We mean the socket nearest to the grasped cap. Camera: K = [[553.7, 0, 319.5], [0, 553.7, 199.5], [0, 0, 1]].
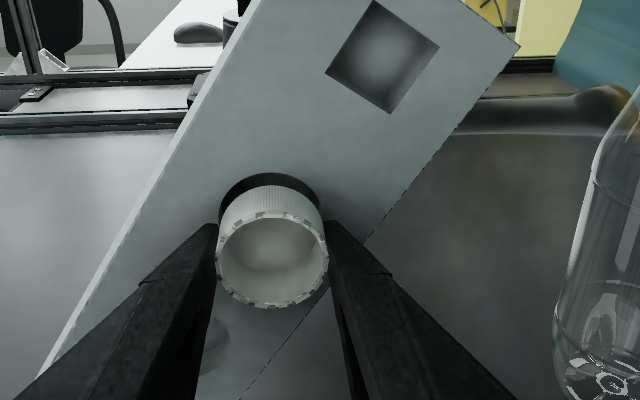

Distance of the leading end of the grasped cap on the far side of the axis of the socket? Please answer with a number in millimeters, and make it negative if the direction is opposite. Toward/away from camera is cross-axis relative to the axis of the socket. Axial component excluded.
+2

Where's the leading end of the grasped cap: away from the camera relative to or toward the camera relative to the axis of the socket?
away
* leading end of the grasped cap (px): [271, 228]
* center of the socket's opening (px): [270, 219]
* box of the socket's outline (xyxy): [218, 172, 322, 262]
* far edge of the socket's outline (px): [271, 262]
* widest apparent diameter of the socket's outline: 104 px
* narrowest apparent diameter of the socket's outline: 89 px
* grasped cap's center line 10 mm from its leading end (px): [272, 246]
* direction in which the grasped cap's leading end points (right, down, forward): [-0.09, -0.46, 0.88]
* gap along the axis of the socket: 3 mm
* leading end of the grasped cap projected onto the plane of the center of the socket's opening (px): [271, 223]
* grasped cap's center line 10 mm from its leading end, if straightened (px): [272, 247]
